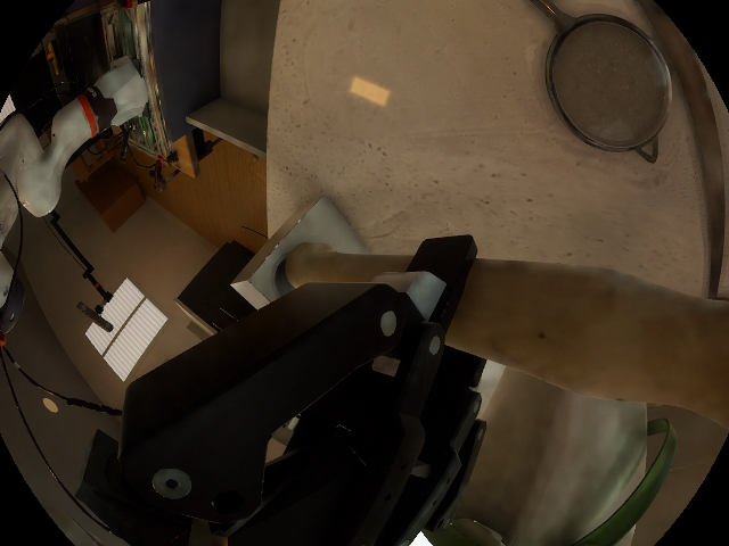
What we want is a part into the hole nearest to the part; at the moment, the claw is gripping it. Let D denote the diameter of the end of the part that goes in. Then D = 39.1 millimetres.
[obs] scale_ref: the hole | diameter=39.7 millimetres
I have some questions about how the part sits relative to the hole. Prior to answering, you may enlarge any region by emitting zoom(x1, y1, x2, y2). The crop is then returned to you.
zoom(270, 200, 430, 360)
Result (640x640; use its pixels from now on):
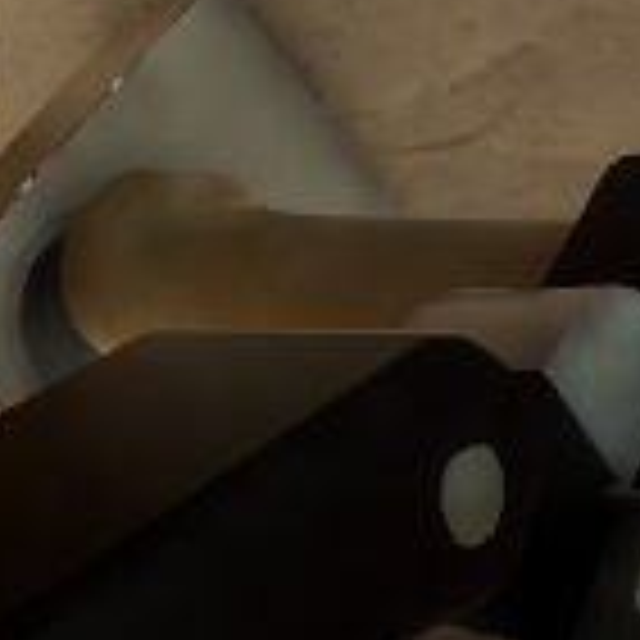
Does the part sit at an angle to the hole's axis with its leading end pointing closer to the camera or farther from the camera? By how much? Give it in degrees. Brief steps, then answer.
Leading end at (147, 265)
50 mm back along its center line: (278, 296)
If it were straight, that would be at (312, 227)
The difference has a component of 39.5 px closer to the camera
At about 4.75 px/mm, that's 39.5 / 4.75 = 8.3 mm
Its rear end leans asin(8.3 / 50) = 10° that way, so its leading end points farther from the camera
So: farther, 10 deg
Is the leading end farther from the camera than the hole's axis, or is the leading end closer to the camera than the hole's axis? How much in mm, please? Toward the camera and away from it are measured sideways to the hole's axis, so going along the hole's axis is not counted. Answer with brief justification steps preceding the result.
Leading end at (147, 265), hole at (109, 321)
Gap along the axis ≈ 5.8 mm
Pushed straight in, it lands at (132, 268)
Its miss has a component of 33.0 px farther from the camera
Scale that way ≈ 4.26 px/mm
Offset = 33.0 / 4.26 = 7.7 mm
So: farther, 7.7 mm
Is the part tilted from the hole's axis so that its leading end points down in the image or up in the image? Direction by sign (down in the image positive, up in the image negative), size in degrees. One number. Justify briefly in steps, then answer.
Leading end at (147, 265)
50 mm back along its center line: (278, 296)
If it were straight, that would be at (312, 227)
The difference has a component of 61.0 px down in the image
At about 6.3 px/mm, that's 61.0 / 6.3 = 9.7 mm
Its rear end leans asin(9.7 / 50) = 11° that way, so its leading end points up in the image
So: -11
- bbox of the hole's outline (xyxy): [19, 220, 191, 422]
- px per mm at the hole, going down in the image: 5.1
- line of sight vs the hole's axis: 30 deg
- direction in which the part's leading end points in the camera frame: [-0.59, -0.12, 0.80]
